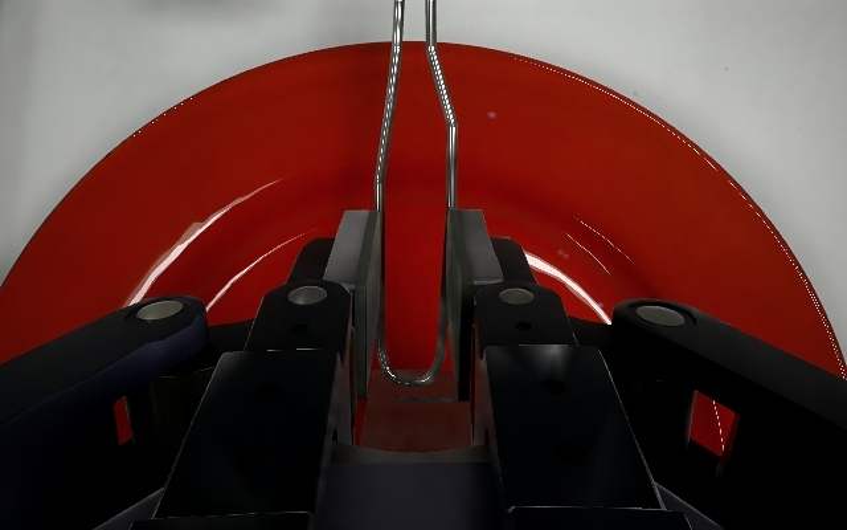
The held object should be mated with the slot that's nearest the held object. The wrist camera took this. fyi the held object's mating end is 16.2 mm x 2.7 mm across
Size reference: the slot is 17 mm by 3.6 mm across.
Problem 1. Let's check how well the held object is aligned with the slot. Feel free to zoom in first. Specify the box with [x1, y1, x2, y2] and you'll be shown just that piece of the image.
[190, 110, 610, 530]
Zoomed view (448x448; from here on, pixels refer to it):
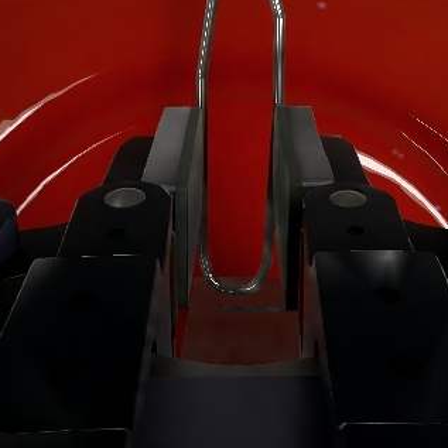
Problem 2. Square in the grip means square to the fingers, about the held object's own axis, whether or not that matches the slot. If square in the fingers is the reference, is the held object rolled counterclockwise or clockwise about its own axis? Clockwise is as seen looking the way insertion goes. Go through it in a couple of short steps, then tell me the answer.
Across its leading end, its midline runs from [210, 291] to [255, 297]
Square in the fingers, that would run from [209, 294] to [256, 295]
So it's rolled about 15° clockwise
Answer: Clockwise
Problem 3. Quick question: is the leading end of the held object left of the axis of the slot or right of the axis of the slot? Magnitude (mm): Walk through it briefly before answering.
Leading end at [232, 294], slot at [259, 308]
Gap along the axis ≈ 5.2 mm
Pushed straight in, it lands at [232, 319]
Its miss has a component of 26.6 px left
Scale that way ≈ 4.72 px/mm
Offset = 26.6 / 4.72 = 5.6 mm
Answer: Left, 5.6 mm
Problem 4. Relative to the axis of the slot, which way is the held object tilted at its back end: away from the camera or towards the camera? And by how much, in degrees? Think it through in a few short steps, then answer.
If it were straight, the held object would be seen about 74° from end-on
It's seen about 64° from end-on
Its back end leans 74 - 64 = 10° towards the camera, so its leading end points away from the camera
Answer: Towards, 10°
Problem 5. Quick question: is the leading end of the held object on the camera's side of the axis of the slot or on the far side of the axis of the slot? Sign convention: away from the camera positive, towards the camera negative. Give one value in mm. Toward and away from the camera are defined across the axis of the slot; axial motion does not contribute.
-7.8
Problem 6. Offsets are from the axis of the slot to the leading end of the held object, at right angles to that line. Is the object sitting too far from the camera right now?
No
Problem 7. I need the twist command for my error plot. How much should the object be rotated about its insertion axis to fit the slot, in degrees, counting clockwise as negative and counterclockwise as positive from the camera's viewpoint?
16°
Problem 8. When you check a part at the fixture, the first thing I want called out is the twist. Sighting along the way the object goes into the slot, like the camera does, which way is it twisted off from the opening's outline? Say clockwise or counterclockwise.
clockwise
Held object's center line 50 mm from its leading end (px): [239, 49]
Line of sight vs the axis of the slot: 73°
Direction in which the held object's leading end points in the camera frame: [-0.03, 0.96, 0.26]
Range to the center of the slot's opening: 15.6 cm
